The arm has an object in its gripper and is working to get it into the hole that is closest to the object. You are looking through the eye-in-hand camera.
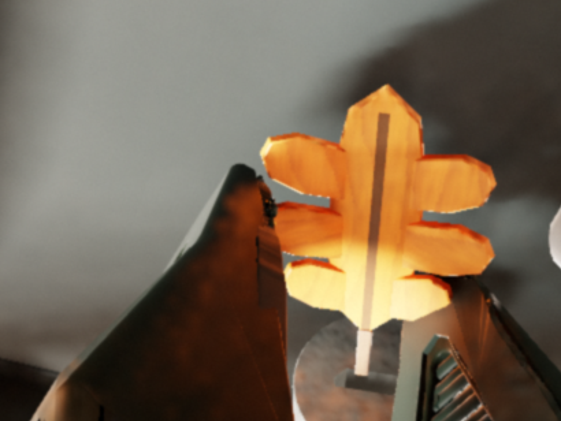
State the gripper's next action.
Tilt the object's back end 9° towards the camera, pivoting on its leading end. Shift the object 2 mm right. Then slide it straight in.
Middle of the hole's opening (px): (374, 382)
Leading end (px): (362, 371)
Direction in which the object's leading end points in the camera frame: [-0.06, 0.72, 0.69]
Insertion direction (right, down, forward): [-0.06, 0.60, 0.80]
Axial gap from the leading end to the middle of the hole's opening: 3 mm
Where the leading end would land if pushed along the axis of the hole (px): (361, 378)
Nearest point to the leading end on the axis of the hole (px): (375, 374)
